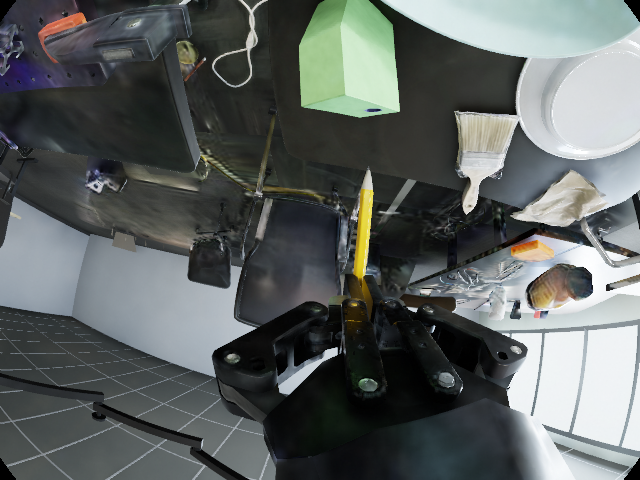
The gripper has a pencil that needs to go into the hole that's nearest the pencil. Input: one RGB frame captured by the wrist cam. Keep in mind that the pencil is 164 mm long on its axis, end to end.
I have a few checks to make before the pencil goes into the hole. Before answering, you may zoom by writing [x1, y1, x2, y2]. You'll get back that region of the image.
[300, 100, 440, 240]
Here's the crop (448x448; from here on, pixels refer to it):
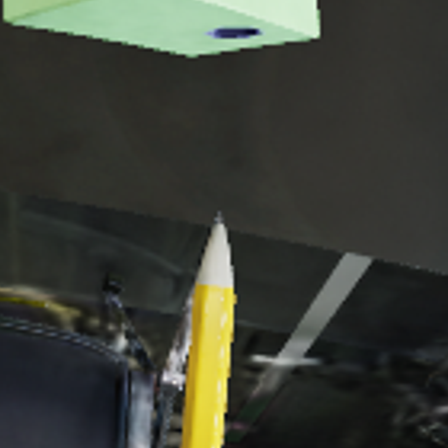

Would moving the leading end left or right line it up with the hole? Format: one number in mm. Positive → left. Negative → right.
-4.0

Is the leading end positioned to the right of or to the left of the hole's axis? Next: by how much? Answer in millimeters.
4.0 mm left

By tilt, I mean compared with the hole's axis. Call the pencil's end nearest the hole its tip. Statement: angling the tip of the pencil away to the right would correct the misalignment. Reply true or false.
false

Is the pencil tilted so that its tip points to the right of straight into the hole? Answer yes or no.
yes

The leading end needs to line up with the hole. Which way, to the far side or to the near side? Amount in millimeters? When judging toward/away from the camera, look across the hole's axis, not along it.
Hard to tell from this view: probably between 7.0 mm to the near side and 5.0 mm to the far side. A closer look or another angle would help.

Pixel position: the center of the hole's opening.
[234, 32]

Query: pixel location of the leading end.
[220, 210]

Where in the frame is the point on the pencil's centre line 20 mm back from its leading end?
[211, 320]

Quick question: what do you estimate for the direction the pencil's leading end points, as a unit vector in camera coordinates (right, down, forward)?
[0.05, -0.96, -0.29]

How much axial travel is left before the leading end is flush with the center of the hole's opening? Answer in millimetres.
31.7 mm

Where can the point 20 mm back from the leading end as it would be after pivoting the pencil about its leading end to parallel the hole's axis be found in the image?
[222, 320]

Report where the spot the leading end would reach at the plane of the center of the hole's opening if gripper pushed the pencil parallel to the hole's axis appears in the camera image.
[212, 37]
